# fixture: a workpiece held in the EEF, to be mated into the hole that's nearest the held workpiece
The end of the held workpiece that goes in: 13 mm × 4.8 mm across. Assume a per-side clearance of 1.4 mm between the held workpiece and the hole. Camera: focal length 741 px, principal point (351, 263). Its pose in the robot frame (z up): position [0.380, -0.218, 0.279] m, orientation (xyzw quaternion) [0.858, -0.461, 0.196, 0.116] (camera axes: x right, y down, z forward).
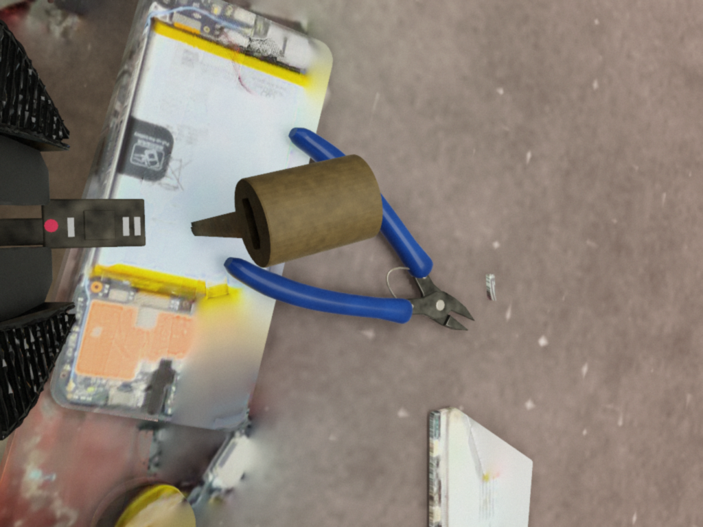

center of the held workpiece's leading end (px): (144, 222)
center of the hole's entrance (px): (251, 223)
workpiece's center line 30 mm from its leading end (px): (25, 224)
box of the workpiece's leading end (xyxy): [142, 198, 146, 246]
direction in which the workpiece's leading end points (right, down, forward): [0.90, -0.04, 0.44]

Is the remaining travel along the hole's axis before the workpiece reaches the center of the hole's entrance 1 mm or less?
no
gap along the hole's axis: 31 mm
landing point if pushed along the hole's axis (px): (248, 198)

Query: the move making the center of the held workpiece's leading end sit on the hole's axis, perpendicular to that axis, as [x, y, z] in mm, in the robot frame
[-5.1, -5.7, -2.5]

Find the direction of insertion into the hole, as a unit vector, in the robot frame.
[0.74, -0.67, 0.00]

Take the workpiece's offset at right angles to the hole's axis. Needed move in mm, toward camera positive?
-3 mm

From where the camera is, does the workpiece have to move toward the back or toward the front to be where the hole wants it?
back

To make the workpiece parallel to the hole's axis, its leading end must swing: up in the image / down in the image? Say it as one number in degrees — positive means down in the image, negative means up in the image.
-12

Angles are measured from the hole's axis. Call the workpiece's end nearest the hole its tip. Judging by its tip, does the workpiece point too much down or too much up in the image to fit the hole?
down

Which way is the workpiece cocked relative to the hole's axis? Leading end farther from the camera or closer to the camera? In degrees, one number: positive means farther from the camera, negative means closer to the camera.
0

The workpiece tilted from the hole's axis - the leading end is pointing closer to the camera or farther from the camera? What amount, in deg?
0°
